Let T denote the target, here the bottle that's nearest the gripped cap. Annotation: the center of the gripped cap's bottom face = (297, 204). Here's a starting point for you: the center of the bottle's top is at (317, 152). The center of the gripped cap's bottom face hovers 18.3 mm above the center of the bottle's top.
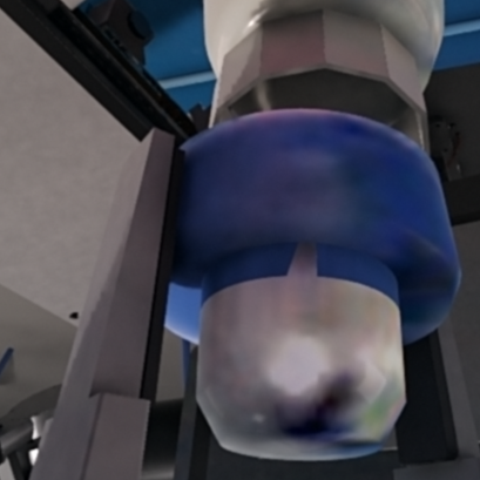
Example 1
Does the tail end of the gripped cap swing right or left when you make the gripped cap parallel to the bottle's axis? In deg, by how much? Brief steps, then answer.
Leading end at (297, 204)
50 mm back along its center line: (299, 459)
If it were straight, that would be at (296, 454)
The difference has a component of 2.7 px right
At about 6.24 px/mm, that's 2.7 / 6.24 = 0.4 mm
Its tail end leans asin(0.4 / 50) = 0° that way
Final answer: 0 deg

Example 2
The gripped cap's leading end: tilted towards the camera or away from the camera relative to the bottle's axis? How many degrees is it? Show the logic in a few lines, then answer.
Leading end at (297, 204)
50 mm back along its center line: (299, 459)
If it were straight, that would be at (296, 454)
The difference has a component of 6.3 px away from the camera
At about 1.68 px/mm, that's 6.3 / 1.68 = 3.8 mm
Its tail end leans asin(3.8 / 50) = 4° that way, so its leading end points towards the camera
Final answer: Towards, 4 deg

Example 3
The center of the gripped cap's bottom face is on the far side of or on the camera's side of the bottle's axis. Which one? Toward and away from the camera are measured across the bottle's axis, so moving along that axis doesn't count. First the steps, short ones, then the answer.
Leading end at (297, 204), bottle at (317, 152)
Gap along the axis ≈ 18.3 mm
Pushed straight on, it lands at (297, 143)
Its miss has a component of 9.0 px towards the camera
Scale that way ≈ 2.86 px/mm
Offset = 9.0 / 2.86 = 3.1 mm
Final answer: Camera's side

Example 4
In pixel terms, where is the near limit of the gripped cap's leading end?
(293, 108)

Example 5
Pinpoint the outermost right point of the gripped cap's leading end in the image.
(438, 201)

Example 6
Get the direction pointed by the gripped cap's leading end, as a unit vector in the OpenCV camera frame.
[0.03, -0.80, 0.60]

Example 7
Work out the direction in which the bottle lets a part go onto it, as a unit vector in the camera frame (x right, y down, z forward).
[0.04, -0.75, 0.66]

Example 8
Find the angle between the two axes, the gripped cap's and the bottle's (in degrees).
4 deg
